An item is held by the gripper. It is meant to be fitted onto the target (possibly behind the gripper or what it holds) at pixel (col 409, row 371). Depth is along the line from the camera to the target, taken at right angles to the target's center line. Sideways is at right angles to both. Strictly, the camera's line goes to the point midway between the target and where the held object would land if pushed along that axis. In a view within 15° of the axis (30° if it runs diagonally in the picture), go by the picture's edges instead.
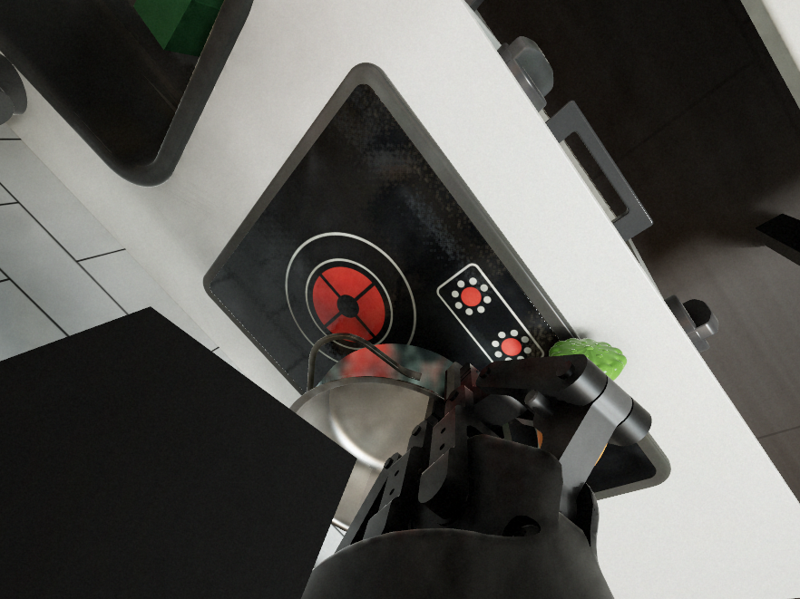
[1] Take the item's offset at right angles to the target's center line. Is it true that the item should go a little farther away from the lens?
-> No
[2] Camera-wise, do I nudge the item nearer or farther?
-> nearer
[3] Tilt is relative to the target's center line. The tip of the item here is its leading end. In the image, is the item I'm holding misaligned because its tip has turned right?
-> No
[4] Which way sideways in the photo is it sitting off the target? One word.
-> right
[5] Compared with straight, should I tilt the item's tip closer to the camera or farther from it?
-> Closer to the camera.
